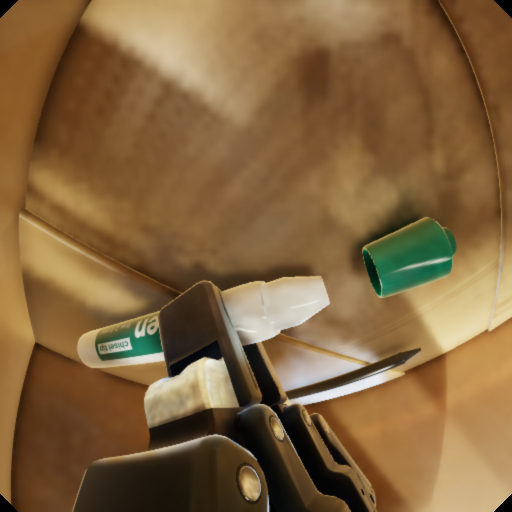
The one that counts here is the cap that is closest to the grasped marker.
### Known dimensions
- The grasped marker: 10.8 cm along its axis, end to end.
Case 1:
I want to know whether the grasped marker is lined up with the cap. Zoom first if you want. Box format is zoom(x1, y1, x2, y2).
zoom(160, 160, 400, 400)
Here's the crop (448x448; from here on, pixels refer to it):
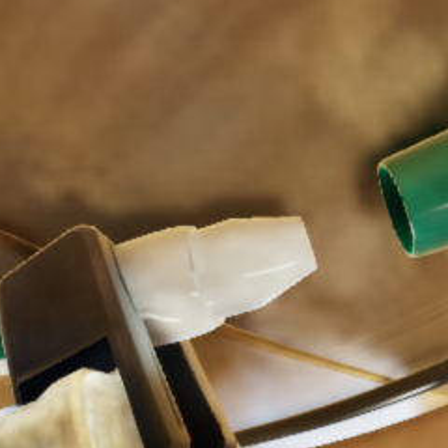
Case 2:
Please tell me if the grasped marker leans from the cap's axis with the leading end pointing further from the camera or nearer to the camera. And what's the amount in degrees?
0°
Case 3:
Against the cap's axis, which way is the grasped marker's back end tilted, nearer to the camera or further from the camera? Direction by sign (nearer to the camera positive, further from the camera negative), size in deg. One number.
0
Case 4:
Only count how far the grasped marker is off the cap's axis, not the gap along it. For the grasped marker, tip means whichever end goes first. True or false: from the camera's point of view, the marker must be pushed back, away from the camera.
True
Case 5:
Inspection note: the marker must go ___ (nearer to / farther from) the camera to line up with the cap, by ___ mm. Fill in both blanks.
Farther from, 3 mm
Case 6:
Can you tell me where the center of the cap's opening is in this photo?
[395, 210]
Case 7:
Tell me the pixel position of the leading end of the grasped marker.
[309, 242]
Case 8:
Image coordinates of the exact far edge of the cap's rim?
[388, 213]
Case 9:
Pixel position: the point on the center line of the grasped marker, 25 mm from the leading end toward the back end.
[158, 289]
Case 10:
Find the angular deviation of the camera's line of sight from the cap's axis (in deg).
79°
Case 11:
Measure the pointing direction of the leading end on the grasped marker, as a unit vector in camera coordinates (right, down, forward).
[0.91, -0.33, -0.24]
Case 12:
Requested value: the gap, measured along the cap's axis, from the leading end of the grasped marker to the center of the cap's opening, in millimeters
15 mm
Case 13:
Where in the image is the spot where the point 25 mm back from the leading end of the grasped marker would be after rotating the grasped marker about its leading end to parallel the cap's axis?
[158, 289]
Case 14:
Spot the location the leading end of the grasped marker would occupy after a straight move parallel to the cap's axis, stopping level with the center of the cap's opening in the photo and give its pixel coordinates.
[399, 209]
